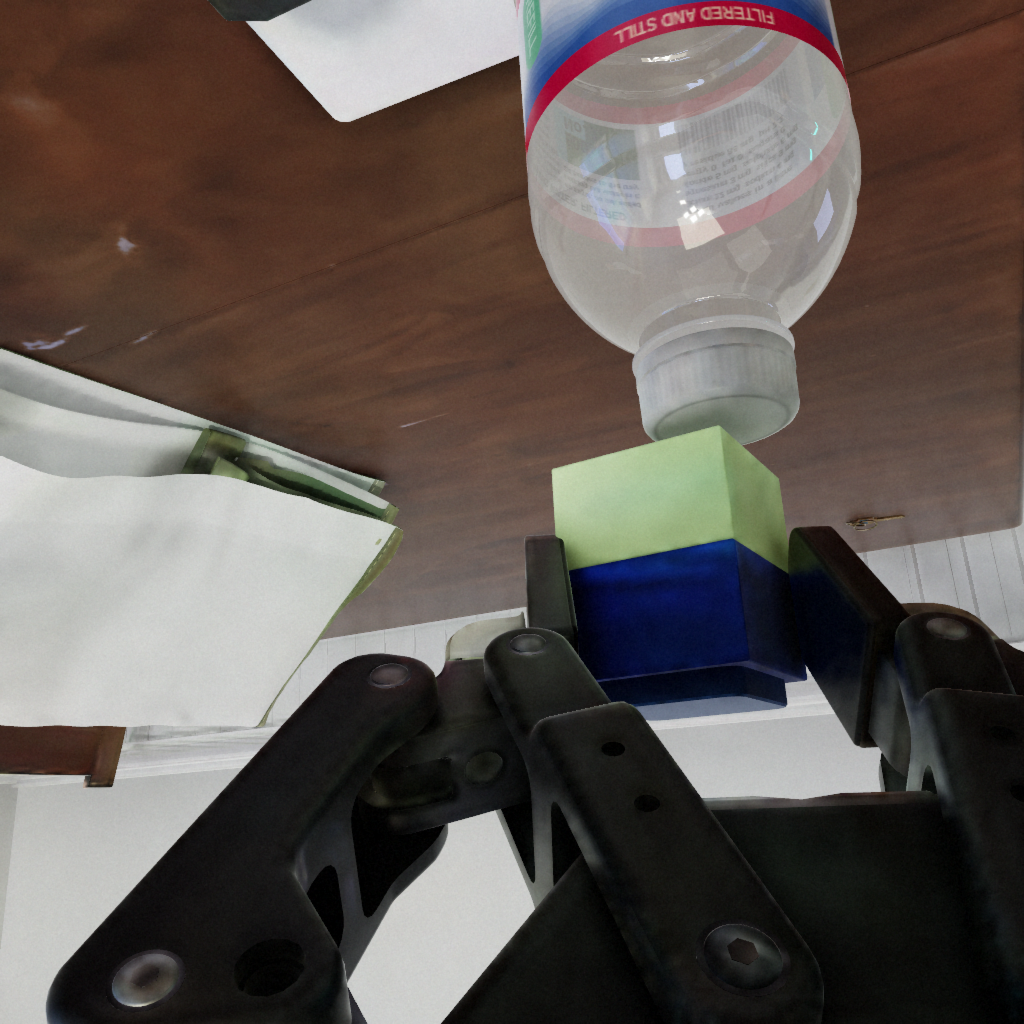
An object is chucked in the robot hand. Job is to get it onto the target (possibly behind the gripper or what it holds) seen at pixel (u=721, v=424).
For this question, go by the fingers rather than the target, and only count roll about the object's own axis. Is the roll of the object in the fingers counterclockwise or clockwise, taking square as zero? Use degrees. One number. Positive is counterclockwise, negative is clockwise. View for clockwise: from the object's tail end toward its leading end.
32
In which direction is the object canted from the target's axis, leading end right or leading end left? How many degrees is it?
Right, 1°
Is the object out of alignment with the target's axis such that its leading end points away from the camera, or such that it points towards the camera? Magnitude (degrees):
0°
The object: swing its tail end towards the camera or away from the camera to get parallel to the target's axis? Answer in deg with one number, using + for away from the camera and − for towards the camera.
0
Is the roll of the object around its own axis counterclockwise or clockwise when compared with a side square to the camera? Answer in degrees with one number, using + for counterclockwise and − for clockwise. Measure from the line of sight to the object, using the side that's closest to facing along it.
21
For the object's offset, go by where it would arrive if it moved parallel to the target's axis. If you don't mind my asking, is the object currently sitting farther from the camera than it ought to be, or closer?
farther
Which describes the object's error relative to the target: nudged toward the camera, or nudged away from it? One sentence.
It's nudged away from the camera.
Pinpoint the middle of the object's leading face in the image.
(668, 473)
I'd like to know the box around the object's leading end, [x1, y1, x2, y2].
[550, 423, 779, 511]
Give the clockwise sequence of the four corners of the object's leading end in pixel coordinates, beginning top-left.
(550, 468), (719, 423), (779, 477), (627, 511)
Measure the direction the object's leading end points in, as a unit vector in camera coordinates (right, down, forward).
[-0.04, -0.95, 0.32]
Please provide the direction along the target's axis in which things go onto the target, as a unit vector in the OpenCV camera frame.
[-0.05, -0.95, 0.31]
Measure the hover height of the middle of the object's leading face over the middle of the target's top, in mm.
6 mm
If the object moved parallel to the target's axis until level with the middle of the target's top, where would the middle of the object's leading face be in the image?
(664, 443)
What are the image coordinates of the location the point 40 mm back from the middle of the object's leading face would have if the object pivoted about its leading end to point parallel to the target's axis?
(692, 691)
